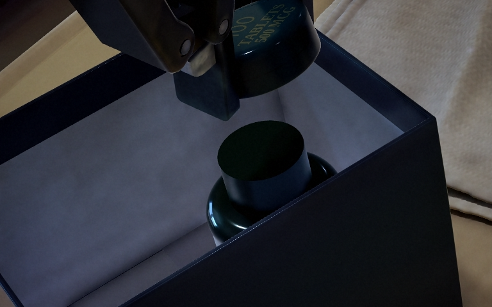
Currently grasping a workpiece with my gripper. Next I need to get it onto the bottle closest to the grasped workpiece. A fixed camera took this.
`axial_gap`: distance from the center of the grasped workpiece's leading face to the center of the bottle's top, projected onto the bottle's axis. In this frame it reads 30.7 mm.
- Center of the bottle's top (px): [260, 149]
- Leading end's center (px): [266, 65]
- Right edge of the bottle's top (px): [303, 138]
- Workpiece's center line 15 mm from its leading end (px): [249, 28]
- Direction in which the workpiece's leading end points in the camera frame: [0.39, 0.78, 0.48]
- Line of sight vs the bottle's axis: 49 deg
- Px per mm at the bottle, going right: 2.9
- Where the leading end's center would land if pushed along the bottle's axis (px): [284, 133]
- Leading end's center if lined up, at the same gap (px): [241, 82]

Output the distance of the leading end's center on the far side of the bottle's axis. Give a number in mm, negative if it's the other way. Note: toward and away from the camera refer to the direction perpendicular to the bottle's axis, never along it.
5.5

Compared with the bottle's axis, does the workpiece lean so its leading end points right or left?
Right

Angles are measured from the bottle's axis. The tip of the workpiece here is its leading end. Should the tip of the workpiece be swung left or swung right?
It should be swung left.

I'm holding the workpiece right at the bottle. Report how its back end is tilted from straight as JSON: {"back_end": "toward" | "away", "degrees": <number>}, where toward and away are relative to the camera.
{"back_end": "away", "degrees": 11}
